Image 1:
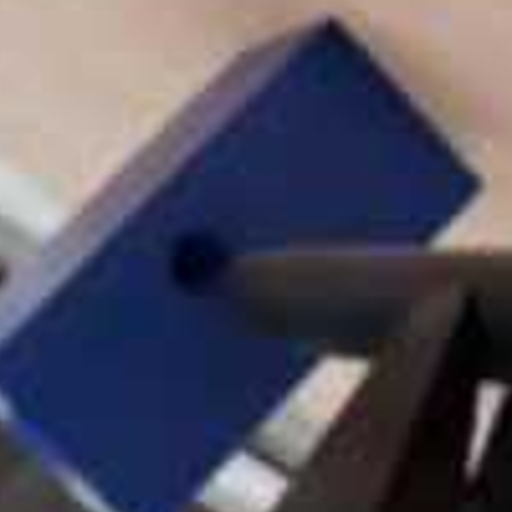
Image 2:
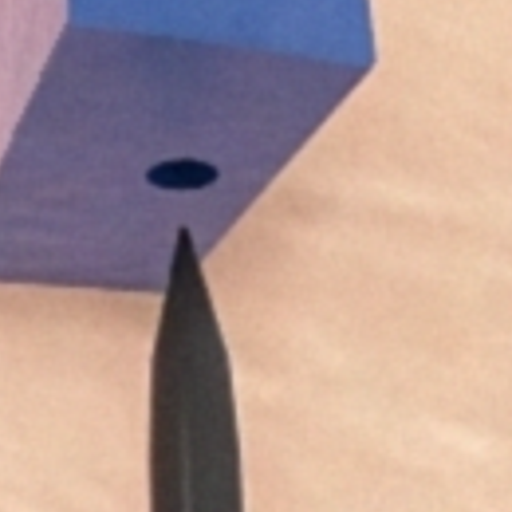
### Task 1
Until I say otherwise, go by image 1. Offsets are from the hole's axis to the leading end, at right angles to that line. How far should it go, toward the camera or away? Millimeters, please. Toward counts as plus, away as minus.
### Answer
-1.1 mm

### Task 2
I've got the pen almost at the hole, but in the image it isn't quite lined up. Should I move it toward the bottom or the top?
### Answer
top

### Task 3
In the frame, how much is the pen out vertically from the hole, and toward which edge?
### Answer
2.9 mm, toward the bottom edge
